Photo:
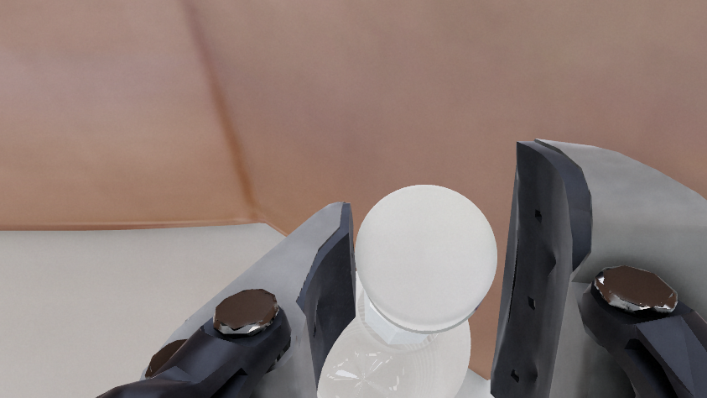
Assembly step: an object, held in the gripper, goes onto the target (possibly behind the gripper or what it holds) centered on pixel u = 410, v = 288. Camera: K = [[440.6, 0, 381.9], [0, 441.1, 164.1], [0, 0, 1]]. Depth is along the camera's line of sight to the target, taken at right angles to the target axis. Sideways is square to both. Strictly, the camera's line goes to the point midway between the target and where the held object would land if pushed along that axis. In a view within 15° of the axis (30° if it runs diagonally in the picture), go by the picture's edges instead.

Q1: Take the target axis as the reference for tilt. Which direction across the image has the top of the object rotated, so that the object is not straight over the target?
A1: Left
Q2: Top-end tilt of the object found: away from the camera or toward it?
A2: The top end is tilted 13° toward the camera.
